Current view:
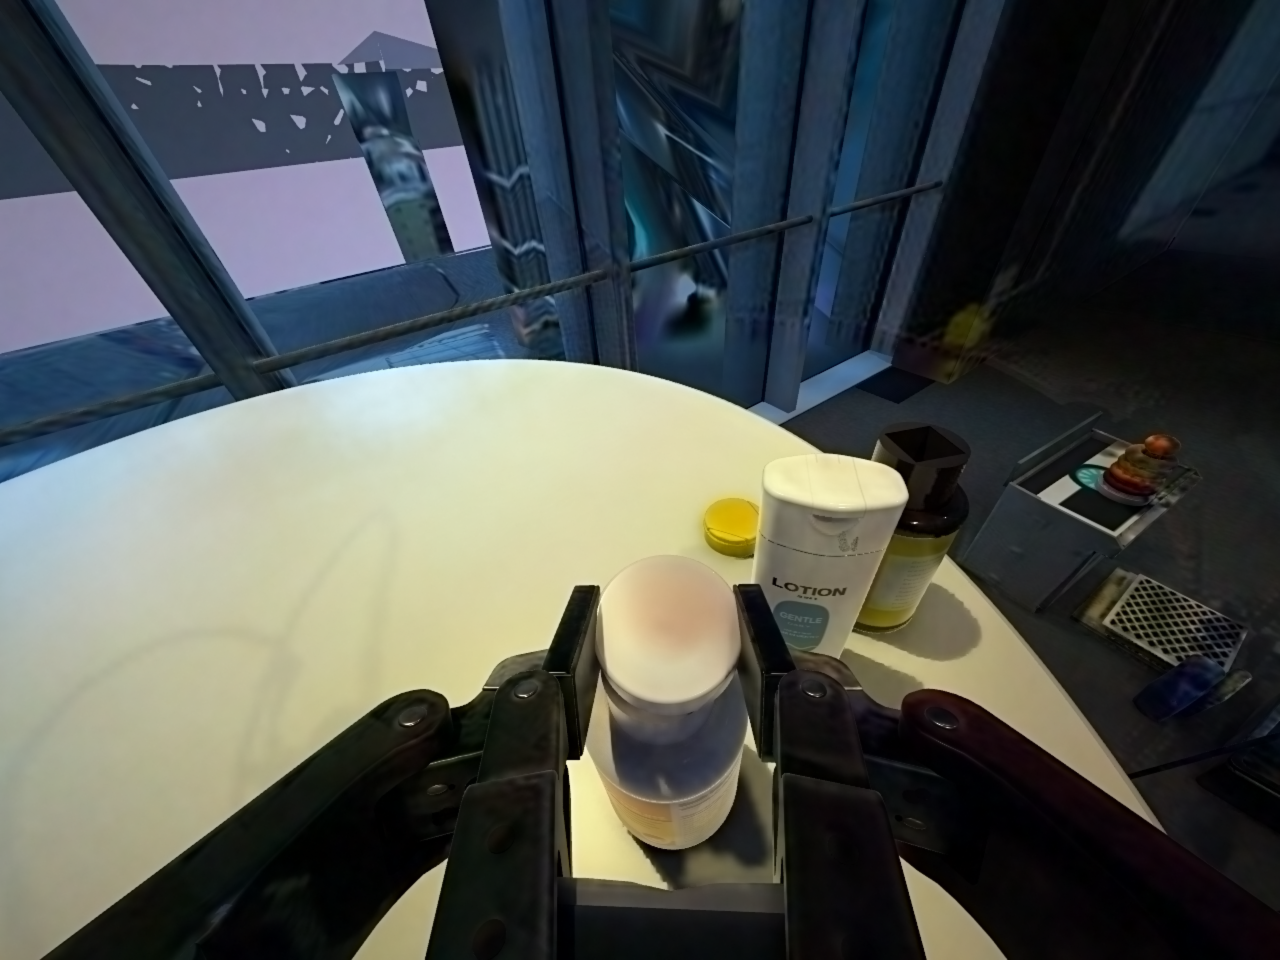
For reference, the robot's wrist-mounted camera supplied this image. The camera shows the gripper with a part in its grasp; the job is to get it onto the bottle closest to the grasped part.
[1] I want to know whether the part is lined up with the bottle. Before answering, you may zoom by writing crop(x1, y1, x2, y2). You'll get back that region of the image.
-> crop(590, 500, 830, 740)
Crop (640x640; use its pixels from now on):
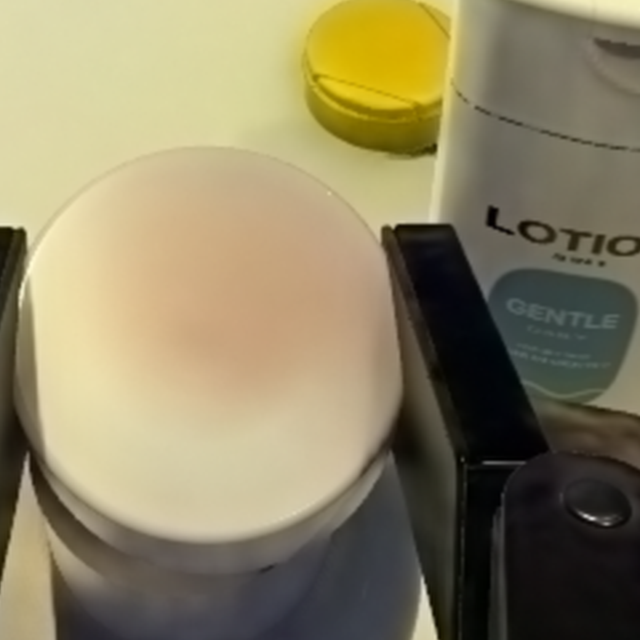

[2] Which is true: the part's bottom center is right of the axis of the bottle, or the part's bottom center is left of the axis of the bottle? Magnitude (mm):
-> Right, 3.7 mm

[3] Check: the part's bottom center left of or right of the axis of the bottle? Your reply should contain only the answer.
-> Right

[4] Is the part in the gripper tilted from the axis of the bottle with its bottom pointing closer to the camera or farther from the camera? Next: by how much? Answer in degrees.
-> Farther, 11°

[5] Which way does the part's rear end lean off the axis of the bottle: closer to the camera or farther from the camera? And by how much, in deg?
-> Closer, 11°

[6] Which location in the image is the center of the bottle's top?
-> [180, 431]

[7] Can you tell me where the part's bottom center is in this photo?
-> [208, 365]

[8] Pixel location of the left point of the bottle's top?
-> [26, 446]

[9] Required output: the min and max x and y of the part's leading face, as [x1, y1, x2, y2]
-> [20, 193, 400, 576]

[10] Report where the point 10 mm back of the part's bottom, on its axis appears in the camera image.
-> [204, 329]

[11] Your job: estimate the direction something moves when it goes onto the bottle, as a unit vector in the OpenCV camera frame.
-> [0.09, 0.77, 0.64]

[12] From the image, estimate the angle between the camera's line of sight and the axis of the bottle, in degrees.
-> 28°

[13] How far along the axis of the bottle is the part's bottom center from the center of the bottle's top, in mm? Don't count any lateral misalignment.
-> 13.0 mm

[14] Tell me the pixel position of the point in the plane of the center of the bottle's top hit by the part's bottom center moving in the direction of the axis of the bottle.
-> [213, 426]
